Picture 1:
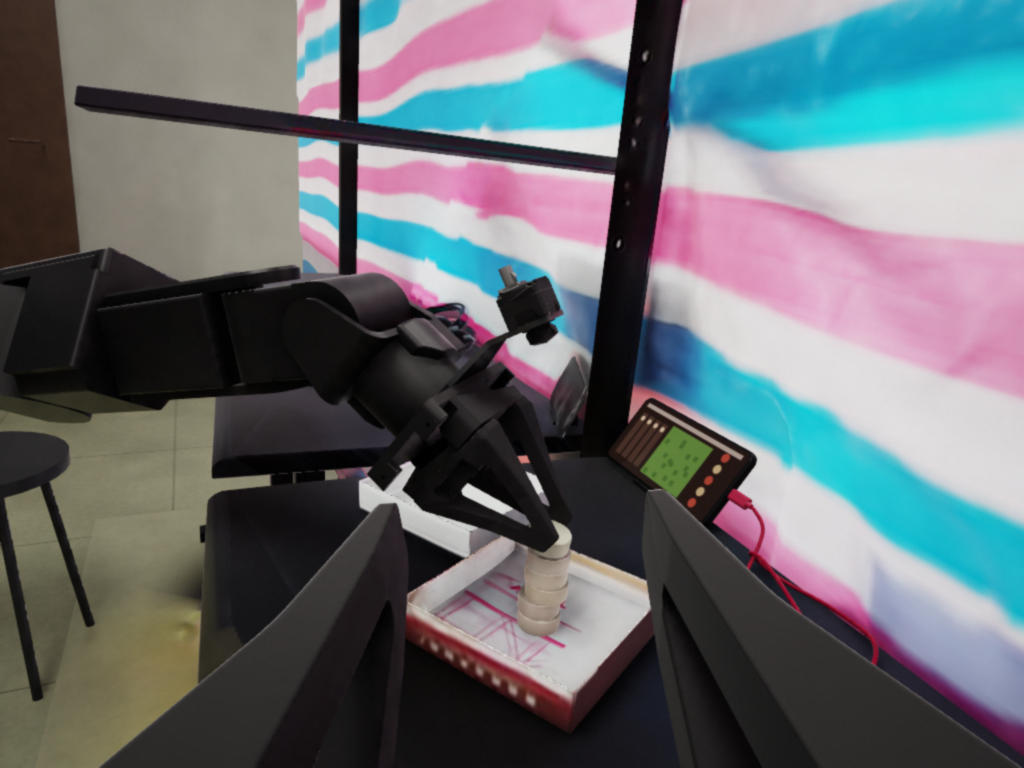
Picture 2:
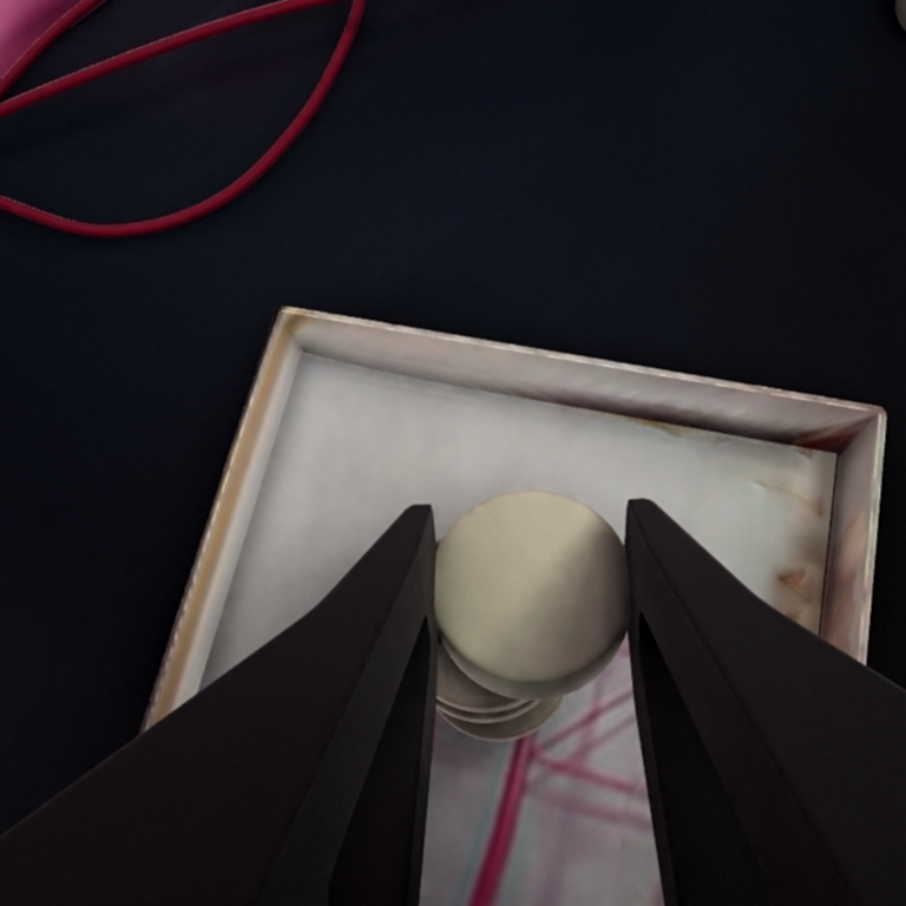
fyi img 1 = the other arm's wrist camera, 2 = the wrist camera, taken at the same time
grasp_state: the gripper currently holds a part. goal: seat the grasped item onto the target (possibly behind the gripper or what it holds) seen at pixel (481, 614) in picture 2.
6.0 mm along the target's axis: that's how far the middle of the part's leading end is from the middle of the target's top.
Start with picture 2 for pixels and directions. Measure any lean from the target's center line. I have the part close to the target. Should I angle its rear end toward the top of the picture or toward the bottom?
Bottom
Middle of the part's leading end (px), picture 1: (546, 545)
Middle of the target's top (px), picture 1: (549, 548)
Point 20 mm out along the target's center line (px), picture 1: (552, 519)
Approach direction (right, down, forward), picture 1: [-0.08, 0.96, 0.28]
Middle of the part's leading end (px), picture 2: (531, 606)
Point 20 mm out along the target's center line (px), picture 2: (472, 587)
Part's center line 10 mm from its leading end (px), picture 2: (530, 580)
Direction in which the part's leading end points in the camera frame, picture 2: [0.08, 0.48, 0.87]
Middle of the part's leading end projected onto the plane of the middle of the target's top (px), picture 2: (531, 613)
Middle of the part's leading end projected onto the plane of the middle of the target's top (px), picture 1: (545, 554)
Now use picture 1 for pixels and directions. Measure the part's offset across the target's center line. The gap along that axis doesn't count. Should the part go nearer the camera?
No
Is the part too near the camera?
Yes
